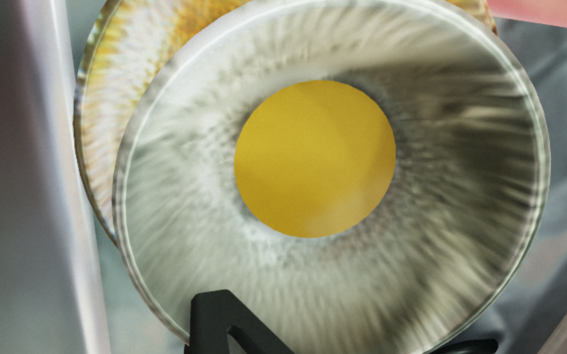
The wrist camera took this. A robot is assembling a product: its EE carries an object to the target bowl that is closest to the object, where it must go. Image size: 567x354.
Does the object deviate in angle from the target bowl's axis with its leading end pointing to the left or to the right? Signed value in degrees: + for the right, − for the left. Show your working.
Leading end at (305, 178)
30 mm back along its center line: (318, 207)
If it were straight, that would be at (327, 213)
The difference has a component of 9.8 px to the left
At about 3.0 px/mm, that's 9.8 / 3.0 = 3.3 mm
Its tail end leans asin(3.3 / 30) = 6° that way, so its leading end points to the right
=> 6
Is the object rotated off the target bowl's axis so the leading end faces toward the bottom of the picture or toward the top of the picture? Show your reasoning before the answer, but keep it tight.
Leading end at (305, 178)
30 mm back along its center line: (318, 207)
If it were straight, that would be at (327, 213)
The difference has a component of 6.0 px toward the top of the picture
At about 2.73 px/mm, that's 6.0 / 2.73 = 2.2 mm
Its tail end leans asin(2.2 / 30) = 4° that way, so its leading end points toward the bottom of the picture
=> Down
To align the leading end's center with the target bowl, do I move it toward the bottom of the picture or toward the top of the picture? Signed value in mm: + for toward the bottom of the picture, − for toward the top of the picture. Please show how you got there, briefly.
Leading end at (305, 178), target bowl at (302, 168)
Gap along the axis ≈ 4.8 mm
Pushed straight in, it lands at (303, 173)
Its miss has a component of 5.5 px toward the bottom of the picture
Scale that way ≈ 2.26 px/mm
Offset = 5.5 / 2.26 = 2.4 mm
=> -2.4
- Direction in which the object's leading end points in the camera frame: [-0.03, -0.42, 0.91]
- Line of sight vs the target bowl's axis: 25 degrees
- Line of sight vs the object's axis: 20 degrees
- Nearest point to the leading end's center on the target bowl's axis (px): (305, 172)
